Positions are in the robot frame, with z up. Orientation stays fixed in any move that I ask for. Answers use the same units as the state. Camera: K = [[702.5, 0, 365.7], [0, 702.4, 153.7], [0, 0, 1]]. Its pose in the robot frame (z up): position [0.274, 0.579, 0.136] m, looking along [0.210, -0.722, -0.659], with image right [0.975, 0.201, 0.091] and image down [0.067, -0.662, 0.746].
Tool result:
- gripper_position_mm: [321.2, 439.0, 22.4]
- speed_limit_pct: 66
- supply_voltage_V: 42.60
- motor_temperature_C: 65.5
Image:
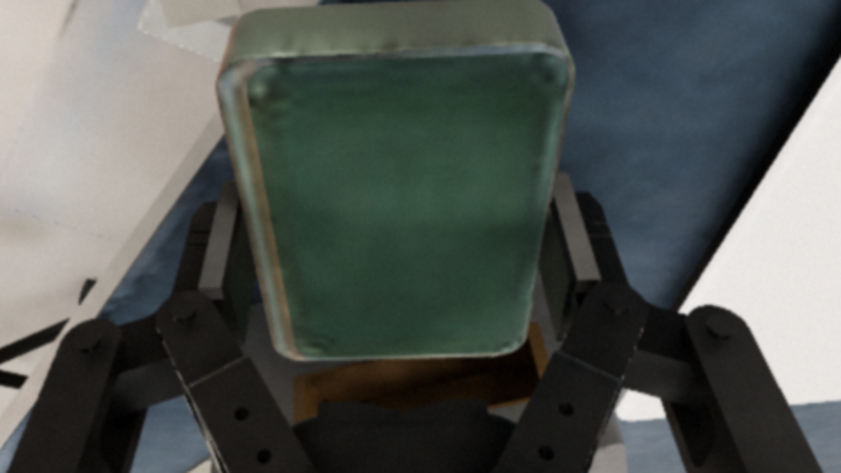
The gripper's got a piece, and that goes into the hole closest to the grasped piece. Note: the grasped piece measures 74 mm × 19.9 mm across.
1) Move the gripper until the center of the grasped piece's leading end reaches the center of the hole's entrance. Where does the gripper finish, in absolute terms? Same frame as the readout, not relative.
[330.2, 422.1, 32.2]
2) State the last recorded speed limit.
66%
